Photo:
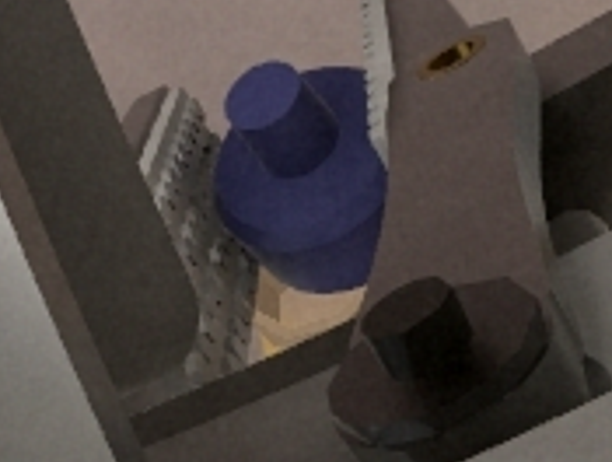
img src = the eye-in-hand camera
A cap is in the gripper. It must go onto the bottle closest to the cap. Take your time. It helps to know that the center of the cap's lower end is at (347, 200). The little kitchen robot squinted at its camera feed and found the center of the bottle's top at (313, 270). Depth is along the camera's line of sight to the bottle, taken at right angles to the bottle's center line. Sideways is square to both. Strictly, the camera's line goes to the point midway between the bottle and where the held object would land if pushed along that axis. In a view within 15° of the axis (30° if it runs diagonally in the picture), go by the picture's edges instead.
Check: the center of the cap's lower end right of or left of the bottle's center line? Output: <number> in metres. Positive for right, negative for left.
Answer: 0.0083

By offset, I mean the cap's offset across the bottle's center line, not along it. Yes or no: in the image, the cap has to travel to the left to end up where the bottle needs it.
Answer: Yes

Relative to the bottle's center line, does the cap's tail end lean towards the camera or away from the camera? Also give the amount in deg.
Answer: Towards, 4°
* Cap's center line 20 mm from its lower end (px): (270, 105)
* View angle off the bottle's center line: 44°
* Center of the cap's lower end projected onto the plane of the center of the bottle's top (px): (376, 240)
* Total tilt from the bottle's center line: 5°
